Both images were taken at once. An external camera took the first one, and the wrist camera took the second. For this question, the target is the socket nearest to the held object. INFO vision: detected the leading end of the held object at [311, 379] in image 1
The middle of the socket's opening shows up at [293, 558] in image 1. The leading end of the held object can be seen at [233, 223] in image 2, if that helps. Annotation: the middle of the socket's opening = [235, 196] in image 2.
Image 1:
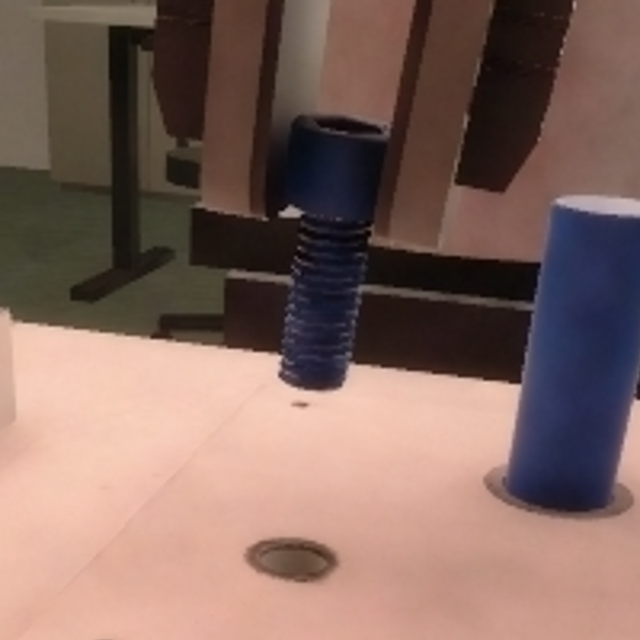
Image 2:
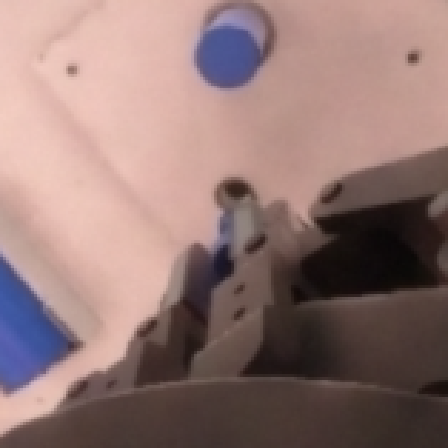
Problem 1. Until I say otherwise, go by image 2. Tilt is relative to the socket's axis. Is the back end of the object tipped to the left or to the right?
right
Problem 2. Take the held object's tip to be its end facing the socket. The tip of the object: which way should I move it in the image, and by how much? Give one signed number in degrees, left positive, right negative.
-6.3°
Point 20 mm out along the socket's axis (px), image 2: [231, 219]
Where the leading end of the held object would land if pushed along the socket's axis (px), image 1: [298, 560]
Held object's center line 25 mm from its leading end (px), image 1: [345, 156]
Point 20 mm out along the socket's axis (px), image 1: [303, 409]
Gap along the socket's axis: 23.8 mm
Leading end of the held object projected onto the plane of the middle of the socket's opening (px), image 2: [238, 195]
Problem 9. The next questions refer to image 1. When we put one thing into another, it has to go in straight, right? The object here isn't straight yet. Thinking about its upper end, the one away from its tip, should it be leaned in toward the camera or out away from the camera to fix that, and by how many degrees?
Out away from the camera, 4.9 degrees.
